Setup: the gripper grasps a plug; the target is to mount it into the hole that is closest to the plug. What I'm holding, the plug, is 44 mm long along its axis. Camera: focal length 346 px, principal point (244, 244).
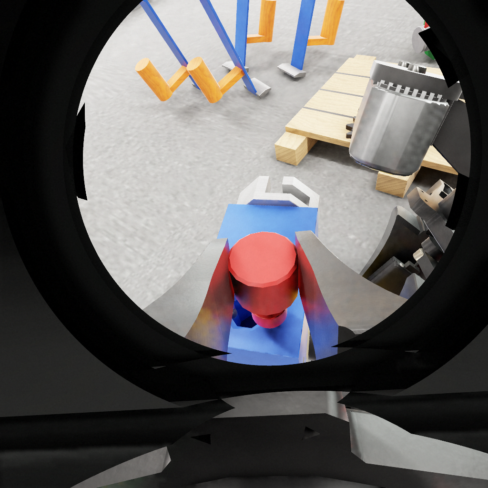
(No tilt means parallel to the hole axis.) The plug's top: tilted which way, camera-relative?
Away from the camera.
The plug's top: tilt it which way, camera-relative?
Toward the camera.
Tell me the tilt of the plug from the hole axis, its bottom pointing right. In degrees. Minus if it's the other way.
-4
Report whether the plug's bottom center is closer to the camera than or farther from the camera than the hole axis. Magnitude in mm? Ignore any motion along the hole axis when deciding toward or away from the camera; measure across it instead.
closer, 9 mm
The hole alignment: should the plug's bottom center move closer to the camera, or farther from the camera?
farther
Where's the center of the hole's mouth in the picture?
(247, 308)
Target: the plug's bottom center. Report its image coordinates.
(269, 316)
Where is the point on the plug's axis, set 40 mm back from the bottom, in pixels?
(263, 262)
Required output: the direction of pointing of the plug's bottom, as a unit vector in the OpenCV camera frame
[0.12, 0.66, 0.74]
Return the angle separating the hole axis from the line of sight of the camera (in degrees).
29 deg
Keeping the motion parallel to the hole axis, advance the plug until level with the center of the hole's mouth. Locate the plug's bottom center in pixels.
(270, 318)
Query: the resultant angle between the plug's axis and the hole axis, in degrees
5 deg
